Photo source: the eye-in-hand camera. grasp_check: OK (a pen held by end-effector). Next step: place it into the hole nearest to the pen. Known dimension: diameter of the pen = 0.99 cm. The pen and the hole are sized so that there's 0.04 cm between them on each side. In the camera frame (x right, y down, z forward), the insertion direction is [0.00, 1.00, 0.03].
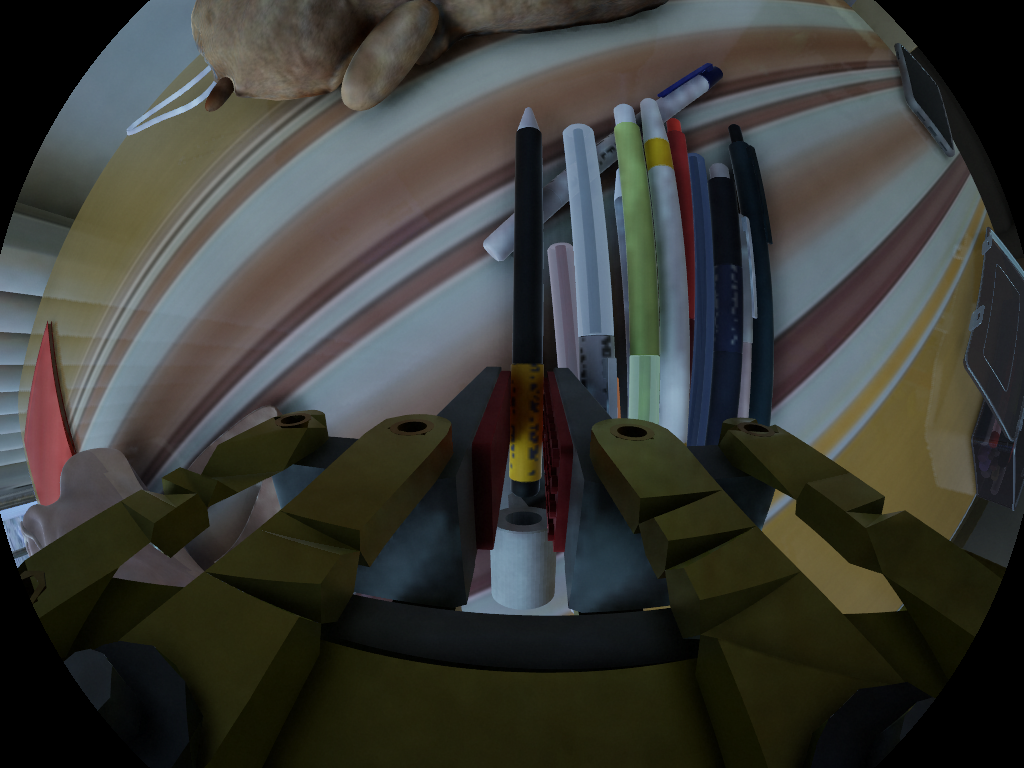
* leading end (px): (524,493)
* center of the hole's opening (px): (523,518)
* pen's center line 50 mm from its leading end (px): (527,332)
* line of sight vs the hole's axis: 67°
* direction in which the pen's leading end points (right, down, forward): [-0.01, 1.00, 0.04]
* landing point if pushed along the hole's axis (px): (524,507)
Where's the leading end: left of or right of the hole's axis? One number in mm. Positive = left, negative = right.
-0.4
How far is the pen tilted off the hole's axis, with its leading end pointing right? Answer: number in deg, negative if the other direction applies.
-1
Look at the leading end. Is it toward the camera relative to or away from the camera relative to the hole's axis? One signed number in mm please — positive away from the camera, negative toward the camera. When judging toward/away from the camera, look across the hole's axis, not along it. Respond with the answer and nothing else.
8.9
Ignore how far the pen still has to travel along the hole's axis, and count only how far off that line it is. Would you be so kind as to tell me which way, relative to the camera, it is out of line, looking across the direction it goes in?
Away from the camera
